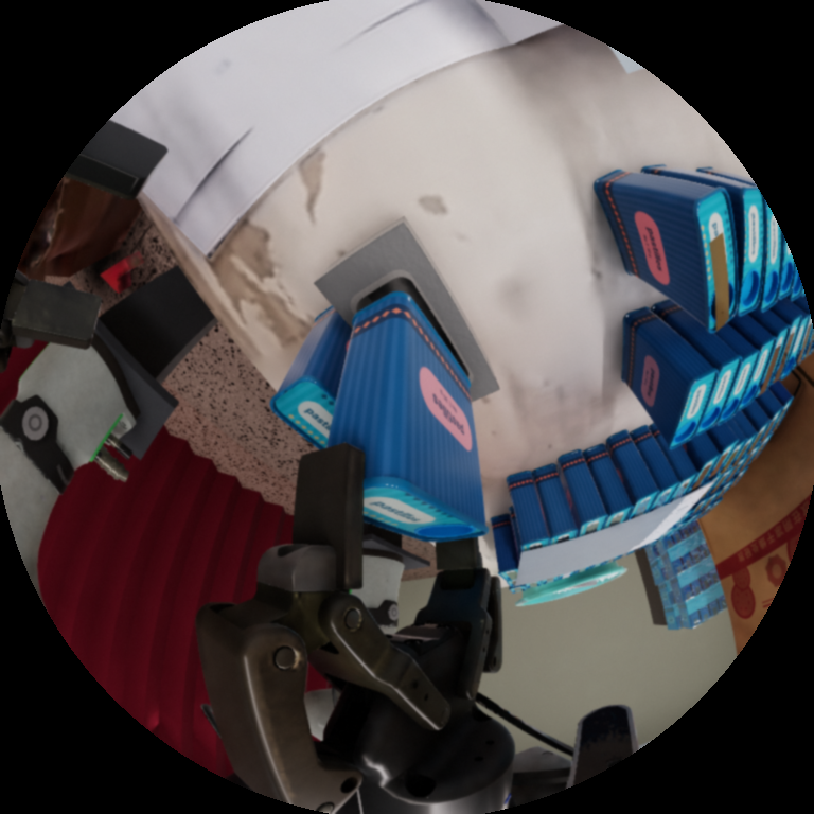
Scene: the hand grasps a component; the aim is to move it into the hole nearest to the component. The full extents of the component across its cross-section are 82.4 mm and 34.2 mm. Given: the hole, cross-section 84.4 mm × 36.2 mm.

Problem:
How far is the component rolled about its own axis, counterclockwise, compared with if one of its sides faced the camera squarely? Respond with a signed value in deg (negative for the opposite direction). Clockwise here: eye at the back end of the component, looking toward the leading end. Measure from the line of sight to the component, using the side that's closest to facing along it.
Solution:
31
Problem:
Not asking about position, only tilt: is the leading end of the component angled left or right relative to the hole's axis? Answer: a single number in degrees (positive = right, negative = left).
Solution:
2
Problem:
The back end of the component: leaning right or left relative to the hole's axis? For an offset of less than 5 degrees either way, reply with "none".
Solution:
none
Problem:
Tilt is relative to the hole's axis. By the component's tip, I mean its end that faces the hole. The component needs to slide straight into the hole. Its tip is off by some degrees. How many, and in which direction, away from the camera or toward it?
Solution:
10 degrees, toward the camera.
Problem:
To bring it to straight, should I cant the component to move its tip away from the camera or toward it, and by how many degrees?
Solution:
Tip away from the camera, 10°
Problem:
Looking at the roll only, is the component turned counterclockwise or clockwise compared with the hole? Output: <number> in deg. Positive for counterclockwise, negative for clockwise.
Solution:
1
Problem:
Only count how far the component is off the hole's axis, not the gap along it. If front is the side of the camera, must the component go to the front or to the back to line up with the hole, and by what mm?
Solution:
To the back, 1.5 mm.
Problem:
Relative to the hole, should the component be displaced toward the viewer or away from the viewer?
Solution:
Away from the viewer
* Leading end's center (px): (417, 354)
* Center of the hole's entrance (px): (417, 344)
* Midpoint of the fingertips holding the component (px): (409, 457)
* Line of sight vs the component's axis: 42 degrees
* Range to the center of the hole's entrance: 17.4 cm
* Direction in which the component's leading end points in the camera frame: [0.02, -0.80, 0.60]
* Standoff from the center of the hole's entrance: 13.9 mm
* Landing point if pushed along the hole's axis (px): (416, 342)
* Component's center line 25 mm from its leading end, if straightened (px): (419, 381)
